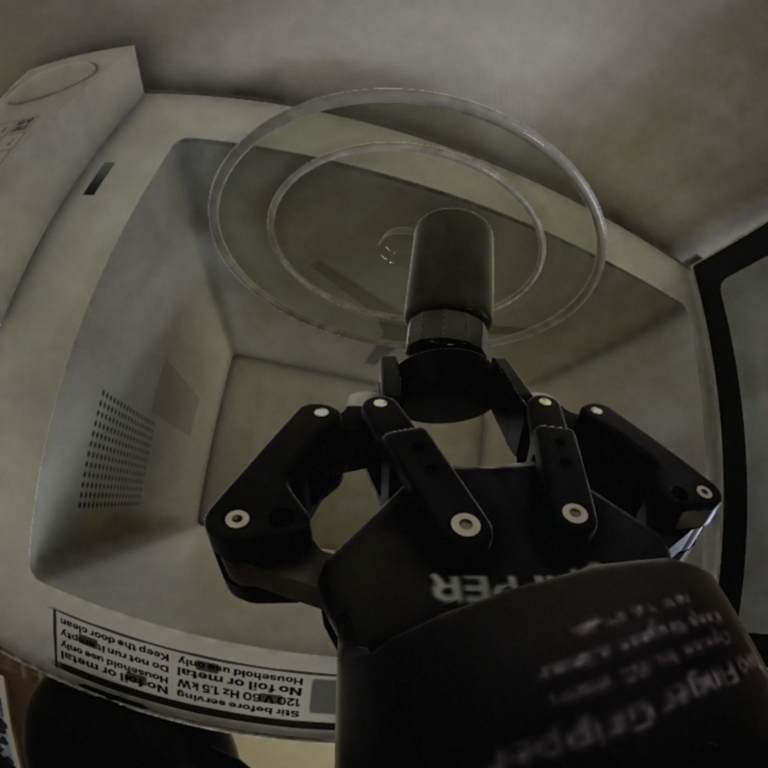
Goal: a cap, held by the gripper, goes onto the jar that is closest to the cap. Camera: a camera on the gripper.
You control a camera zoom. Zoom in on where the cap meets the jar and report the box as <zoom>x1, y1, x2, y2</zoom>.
<zoom>360, 300, 500, 440</zoom>
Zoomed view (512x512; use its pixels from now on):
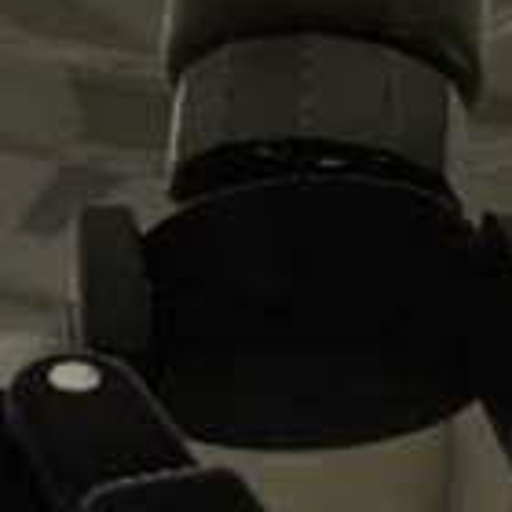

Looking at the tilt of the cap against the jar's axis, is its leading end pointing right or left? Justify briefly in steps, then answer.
Leading end at [303, 260]
10 mm back along its center line: [309, 337]
If it were straight, that would be at [296, 340]
The difference has a component of 12.8 px right
At about 8.59 px/mm, that's 12.8 / 8.59 = 1.5 mm
Its back end leans asin(1.5 / 10) = 9° that way, so its leading end points left
Answer: left

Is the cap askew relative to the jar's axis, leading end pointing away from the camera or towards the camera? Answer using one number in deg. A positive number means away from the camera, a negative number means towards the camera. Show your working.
If it were straight, the cap would be seen about 69° from end-on
It's seen about 63° from end-on
Its back end leans 69 - 63 = 6° towards the camera, so its leading end points away from the camera
Answer: 6

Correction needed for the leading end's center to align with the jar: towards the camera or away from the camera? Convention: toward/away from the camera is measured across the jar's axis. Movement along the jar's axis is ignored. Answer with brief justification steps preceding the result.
Leading end at [303, 260], jar at [313, 202]
Gap along the axis ≈ 9.2 mm
Pushed straight on, it lands at [310, 189]
Its miss has a component of 12.6 px towards the camera
Scale that way ≈ 3.24 px/mm
Offset = 12.6 / 3.24 = 3.9 mm
Answer: away
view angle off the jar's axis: 67°
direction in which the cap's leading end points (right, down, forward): [0.00, -0.90, 0.43]
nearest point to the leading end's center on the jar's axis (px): [307, 272]
